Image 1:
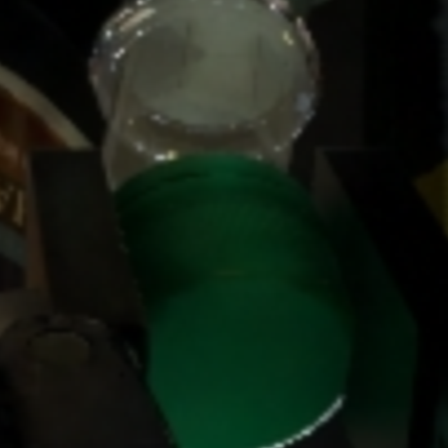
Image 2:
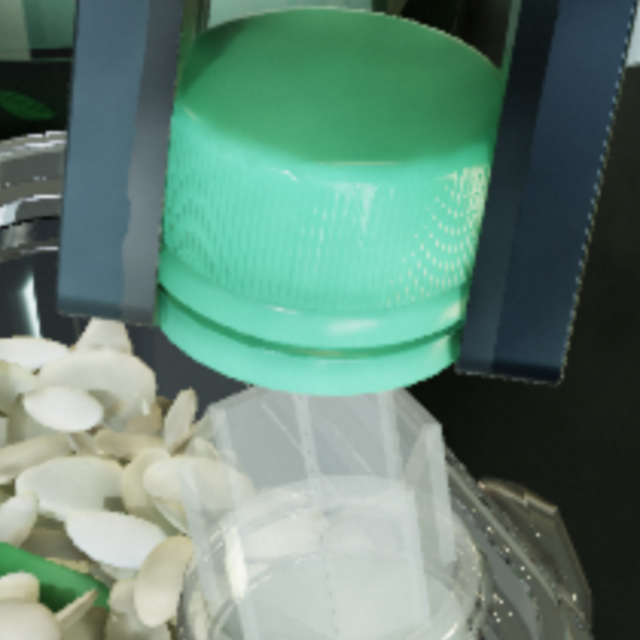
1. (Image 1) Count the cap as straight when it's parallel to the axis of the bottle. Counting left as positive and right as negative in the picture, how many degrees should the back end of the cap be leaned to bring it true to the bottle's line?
13.0°
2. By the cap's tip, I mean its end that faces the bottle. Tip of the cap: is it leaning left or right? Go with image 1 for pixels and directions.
Left.
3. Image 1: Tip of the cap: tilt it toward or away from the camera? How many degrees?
Toward, 4.2°
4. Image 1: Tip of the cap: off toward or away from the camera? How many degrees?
Away, 4.2°
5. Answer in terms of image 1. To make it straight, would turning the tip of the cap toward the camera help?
Yes
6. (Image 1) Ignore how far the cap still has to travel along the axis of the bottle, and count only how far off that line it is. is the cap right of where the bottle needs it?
yes
